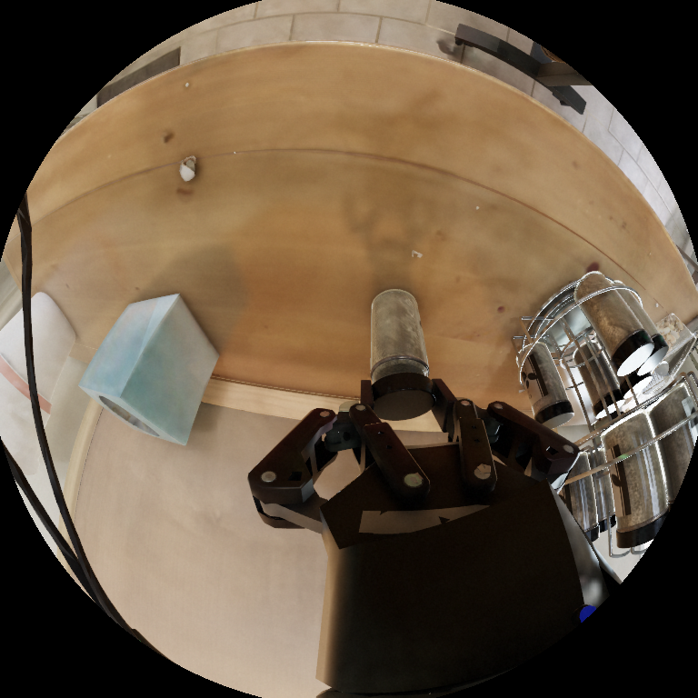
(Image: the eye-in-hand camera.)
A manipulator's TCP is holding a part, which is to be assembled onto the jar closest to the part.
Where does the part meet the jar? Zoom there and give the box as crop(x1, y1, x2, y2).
crop(340, 330, 450, 440)
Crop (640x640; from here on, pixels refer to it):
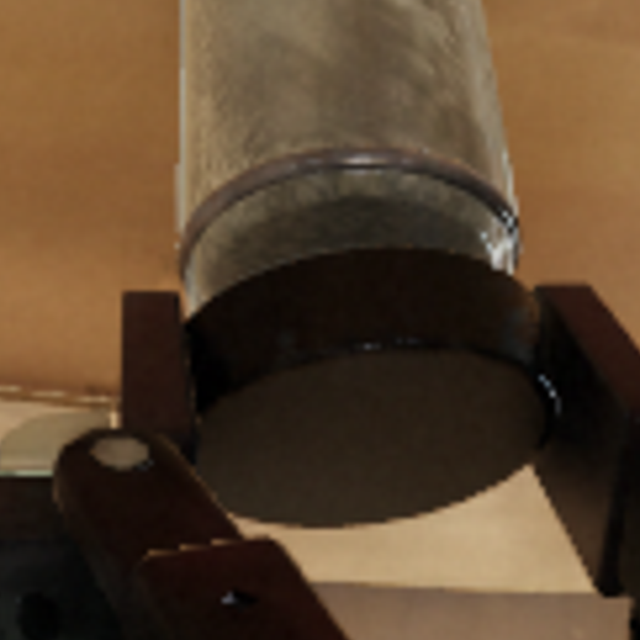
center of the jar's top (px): (354, 342)
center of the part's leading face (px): (354, 355)
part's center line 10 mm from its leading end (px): (364, 430)
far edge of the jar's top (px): (358, 420)
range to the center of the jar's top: 17.4 cm
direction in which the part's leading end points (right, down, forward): [0.00, -0.76, 0.66]
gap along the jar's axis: 3.5 mm
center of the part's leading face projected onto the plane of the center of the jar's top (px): (353, 330)
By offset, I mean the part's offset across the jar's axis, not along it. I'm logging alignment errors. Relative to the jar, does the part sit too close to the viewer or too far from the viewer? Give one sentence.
It sits too close to the viewer.
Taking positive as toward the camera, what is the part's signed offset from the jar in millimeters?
+3.0 mm
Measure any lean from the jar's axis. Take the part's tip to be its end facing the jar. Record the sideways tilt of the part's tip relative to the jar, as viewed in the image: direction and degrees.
Left, 4°
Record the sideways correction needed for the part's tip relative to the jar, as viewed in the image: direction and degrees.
Right, 4°
